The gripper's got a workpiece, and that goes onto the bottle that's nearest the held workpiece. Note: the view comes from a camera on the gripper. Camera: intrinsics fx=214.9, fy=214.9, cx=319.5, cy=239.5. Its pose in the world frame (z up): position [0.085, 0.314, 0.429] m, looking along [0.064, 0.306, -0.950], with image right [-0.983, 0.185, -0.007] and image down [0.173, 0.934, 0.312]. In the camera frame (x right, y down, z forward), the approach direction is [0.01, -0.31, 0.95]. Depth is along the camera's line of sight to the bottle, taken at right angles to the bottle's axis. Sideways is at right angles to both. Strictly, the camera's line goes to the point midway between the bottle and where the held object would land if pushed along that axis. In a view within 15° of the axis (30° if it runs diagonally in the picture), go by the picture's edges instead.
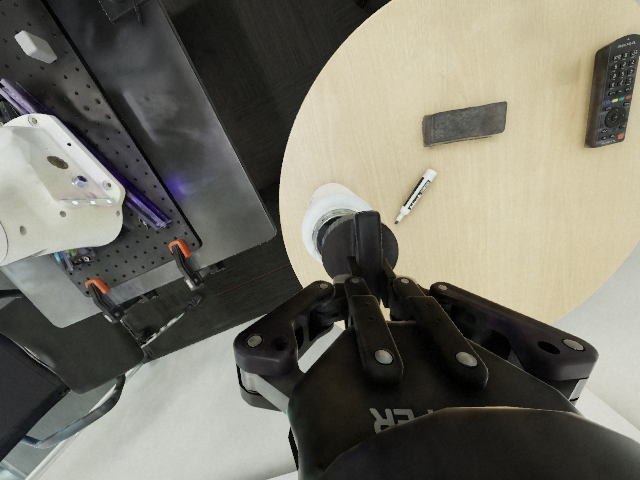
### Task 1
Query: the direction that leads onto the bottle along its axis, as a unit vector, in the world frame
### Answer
[0.00, 0.00, -1.00]
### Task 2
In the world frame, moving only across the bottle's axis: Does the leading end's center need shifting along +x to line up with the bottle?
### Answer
yes
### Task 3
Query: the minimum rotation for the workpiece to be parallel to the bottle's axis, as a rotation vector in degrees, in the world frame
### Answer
[1, 0, 0]
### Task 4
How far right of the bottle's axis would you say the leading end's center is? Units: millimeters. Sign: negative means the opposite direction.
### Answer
11
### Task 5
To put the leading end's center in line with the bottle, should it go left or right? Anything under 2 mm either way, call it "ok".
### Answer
left
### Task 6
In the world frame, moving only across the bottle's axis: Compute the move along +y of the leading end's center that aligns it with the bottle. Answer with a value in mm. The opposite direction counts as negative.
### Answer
-3
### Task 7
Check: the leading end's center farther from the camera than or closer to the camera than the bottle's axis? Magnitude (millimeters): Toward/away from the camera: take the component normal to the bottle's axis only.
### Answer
farther, 5 mm
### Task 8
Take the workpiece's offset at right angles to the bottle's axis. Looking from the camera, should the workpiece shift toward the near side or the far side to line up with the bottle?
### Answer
Near side
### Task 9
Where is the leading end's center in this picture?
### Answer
[356, 246]
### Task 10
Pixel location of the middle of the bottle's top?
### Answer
[342, 242]
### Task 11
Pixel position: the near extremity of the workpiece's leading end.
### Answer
[344, 214]
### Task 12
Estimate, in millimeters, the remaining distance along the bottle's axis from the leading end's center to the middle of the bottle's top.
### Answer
Can't tell exactly from this far: about 0 to 20 mm. A closer look would settle it.
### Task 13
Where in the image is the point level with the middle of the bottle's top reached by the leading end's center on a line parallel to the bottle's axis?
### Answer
[354, 242]
